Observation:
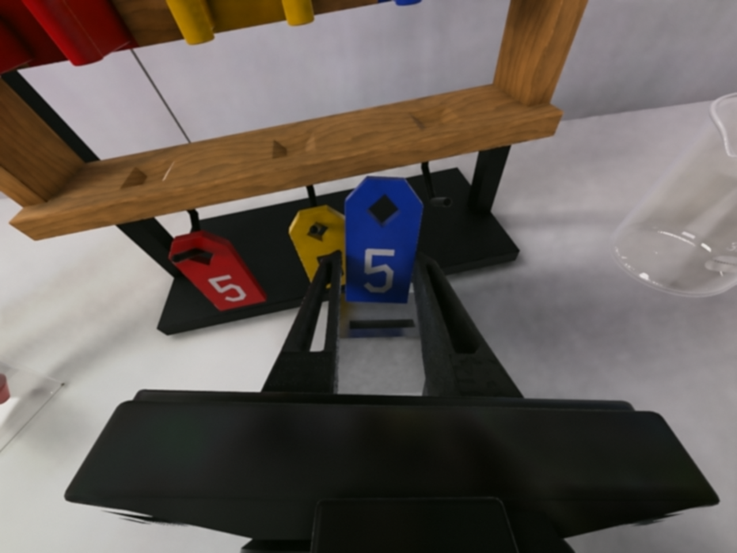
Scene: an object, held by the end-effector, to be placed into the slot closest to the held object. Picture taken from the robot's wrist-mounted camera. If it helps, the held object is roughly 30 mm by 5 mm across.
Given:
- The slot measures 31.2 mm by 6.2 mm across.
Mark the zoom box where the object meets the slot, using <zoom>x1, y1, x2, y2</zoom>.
<zoom>280, 120, 520, 360</zoom>
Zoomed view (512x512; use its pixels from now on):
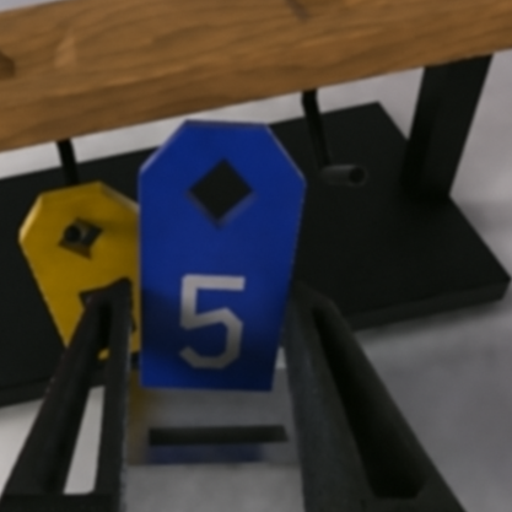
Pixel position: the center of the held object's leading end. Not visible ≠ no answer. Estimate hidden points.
(206, 383)
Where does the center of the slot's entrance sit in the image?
(218, 435)
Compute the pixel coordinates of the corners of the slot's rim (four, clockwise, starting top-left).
(148, 427), (283, 424), (289, 442), (148, 446)
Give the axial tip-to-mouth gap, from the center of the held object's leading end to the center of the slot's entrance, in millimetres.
7.5 mm
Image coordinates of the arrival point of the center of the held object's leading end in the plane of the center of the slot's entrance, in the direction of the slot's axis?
(204, 409)
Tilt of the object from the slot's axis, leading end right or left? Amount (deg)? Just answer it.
left, 1 degree
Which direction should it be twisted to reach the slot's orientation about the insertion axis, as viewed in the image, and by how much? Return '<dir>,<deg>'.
counterclockwise,5
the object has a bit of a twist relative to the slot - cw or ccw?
cw
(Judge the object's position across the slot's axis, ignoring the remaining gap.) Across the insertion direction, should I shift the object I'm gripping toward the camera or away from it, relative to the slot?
I should shift it toward the camera.
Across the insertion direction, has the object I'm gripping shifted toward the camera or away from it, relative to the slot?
It has shifted away from the camera.
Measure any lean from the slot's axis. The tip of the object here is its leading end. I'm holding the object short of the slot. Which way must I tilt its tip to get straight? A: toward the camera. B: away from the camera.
A
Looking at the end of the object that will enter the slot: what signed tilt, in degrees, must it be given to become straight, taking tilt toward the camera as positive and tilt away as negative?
4°
